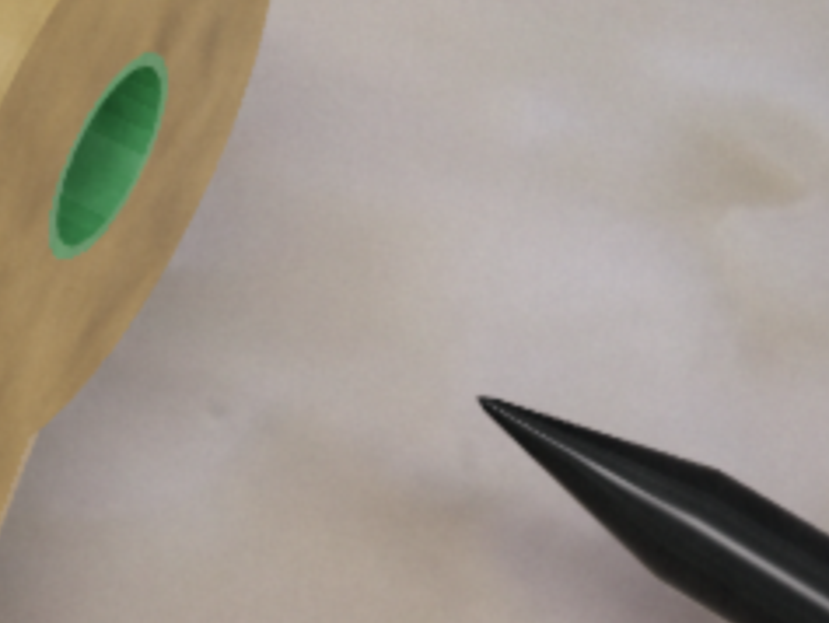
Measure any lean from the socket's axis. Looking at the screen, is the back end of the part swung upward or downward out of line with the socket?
downward
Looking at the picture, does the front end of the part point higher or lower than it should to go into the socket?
higher
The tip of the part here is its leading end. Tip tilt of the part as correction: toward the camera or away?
As correction, the tip should be tilted 15° away from the camera.
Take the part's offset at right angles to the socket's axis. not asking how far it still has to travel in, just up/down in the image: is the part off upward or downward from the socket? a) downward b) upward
a
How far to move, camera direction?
7 mm toward the camera.
